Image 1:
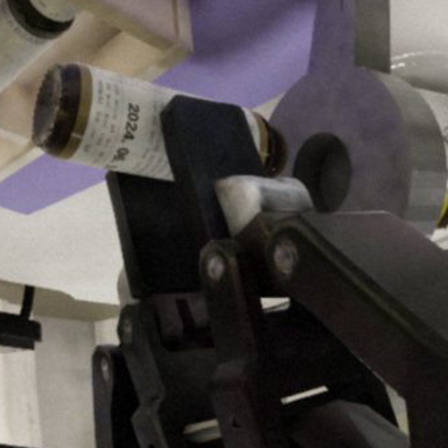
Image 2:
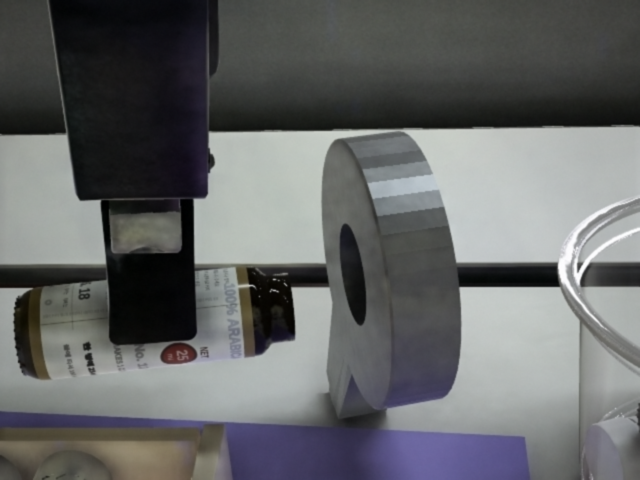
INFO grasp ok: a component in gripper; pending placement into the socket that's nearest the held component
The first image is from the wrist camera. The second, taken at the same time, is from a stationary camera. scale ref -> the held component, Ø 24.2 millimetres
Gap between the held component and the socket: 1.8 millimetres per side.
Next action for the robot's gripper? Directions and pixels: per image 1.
Tilt the component's rear end 4° to the far side, pivoting on its leading end. Move the component 4.6 mm toward the bottom of the picture and 4.4 mm to the near side. Then push it straight in.
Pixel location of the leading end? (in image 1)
(268, 154)
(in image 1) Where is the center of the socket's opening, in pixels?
(319, 175)
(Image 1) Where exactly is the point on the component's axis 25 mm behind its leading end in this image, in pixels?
(200, 141)
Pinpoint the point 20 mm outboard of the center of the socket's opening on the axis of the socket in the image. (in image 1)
(268, 169)
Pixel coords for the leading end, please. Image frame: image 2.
(290, 306)
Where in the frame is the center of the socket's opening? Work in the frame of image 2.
(352, 274)
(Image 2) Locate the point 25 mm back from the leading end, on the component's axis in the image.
(197, 316)
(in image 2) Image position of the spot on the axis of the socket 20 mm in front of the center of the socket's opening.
(279, 285)
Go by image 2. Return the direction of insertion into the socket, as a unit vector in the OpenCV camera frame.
[0.97, -0.14, 0.18]
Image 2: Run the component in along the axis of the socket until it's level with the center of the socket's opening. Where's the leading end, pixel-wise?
(354, 296)
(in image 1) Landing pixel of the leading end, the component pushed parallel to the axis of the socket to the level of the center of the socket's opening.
(312, 160)
